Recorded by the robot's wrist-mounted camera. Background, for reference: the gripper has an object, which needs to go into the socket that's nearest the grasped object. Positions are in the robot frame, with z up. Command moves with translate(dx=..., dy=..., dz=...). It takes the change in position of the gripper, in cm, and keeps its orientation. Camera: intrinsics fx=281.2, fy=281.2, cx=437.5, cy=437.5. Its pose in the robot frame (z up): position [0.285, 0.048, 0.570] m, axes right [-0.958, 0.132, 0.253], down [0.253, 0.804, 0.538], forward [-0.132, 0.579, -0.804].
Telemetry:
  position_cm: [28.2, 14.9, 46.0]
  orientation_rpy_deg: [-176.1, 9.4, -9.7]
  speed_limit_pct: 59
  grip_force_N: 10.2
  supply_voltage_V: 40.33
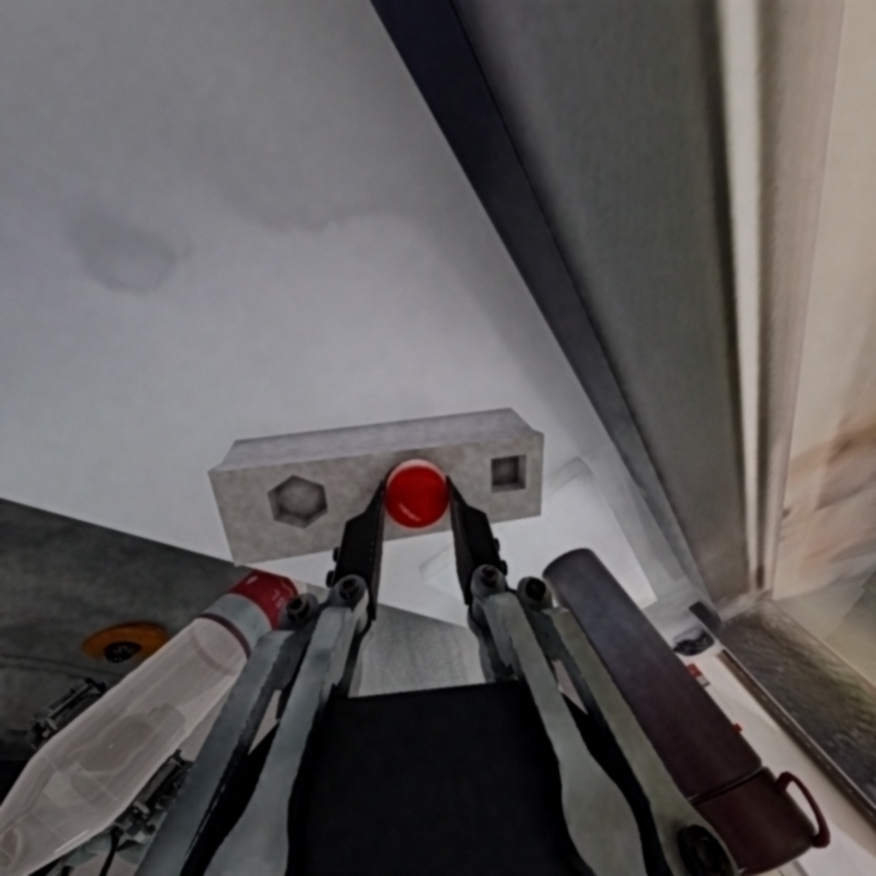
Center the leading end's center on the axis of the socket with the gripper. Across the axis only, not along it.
translate(dx=0.3, dy=0.5, dz=0.2)
